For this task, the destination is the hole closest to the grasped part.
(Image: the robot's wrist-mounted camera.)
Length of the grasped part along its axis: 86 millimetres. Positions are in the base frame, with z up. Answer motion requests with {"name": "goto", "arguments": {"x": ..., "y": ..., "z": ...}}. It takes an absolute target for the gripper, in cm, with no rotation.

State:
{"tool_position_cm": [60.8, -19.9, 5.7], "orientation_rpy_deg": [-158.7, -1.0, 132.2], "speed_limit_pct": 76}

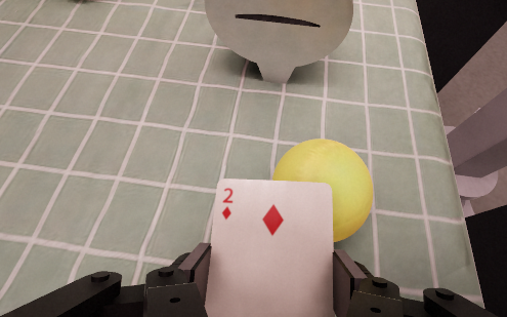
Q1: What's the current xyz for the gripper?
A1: [60.8, -19.9, 5.7]
